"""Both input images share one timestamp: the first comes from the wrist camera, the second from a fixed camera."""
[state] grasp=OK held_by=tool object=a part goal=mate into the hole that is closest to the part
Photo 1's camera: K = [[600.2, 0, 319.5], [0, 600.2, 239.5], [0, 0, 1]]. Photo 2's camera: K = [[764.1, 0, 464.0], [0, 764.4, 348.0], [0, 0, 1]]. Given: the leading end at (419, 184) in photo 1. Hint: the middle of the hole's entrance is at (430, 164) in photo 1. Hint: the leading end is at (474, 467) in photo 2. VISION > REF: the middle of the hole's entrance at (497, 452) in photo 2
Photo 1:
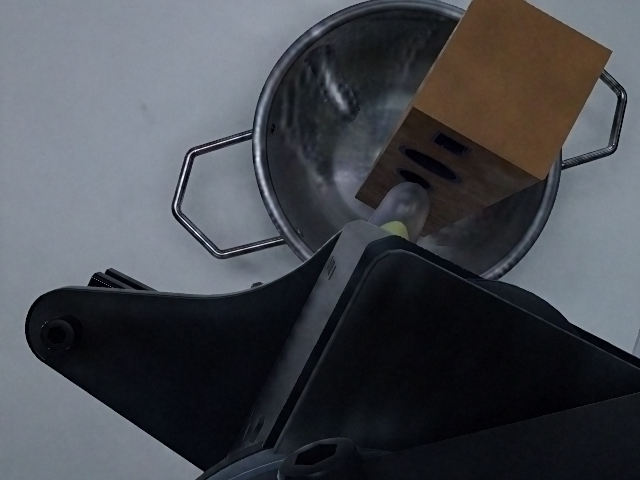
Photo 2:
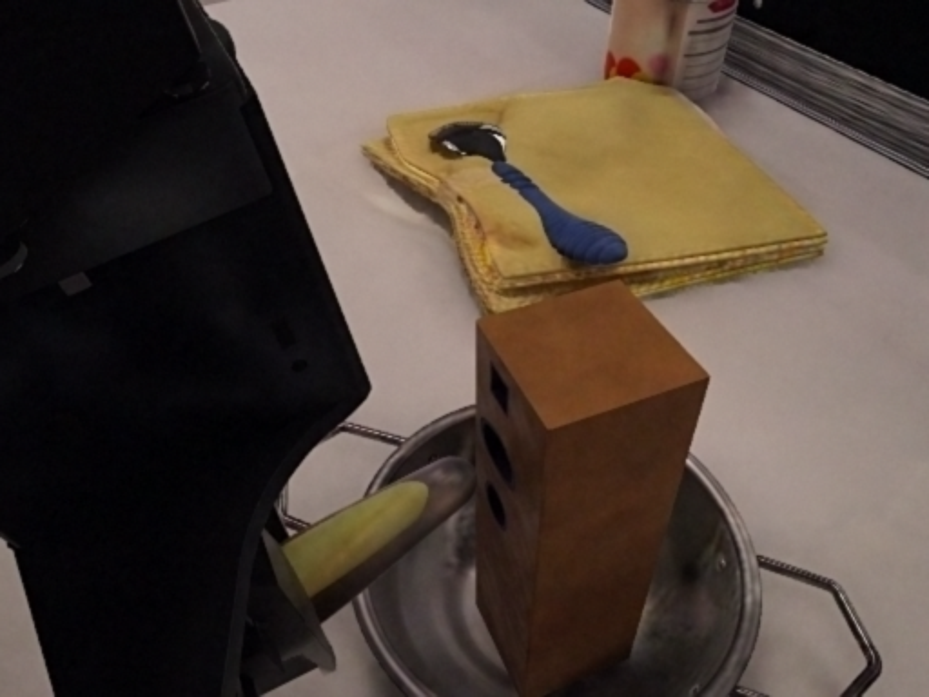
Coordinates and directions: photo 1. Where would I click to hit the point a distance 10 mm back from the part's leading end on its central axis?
(397, 220)
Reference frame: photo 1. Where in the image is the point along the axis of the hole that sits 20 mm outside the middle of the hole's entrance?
(389, 238)
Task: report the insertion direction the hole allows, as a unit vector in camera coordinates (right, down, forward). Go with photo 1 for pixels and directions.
[0.50, -0.86, 0.12]
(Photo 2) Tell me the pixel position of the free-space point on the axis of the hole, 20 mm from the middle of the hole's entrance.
(399, 484)
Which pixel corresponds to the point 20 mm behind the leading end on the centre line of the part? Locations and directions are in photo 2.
(386, 522)
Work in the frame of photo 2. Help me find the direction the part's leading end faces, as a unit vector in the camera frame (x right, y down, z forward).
[0.85, -0.53, 0.02]
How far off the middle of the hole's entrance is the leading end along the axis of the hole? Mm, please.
4.9 mm
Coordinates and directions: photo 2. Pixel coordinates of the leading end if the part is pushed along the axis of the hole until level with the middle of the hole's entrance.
(497, 459)
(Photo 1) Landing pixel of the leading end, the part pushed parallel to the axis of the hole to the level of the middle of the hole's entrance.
(428, 166)
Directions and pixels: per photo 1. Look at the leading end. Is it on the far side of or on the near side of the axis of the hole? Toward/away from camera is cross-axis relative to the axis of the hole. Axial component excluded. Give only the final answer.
far side
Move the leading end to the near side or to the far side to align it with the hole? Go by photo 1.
near side
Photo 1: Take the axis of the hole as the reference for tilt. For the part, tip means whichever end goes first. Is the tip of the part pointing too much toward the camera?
Yes
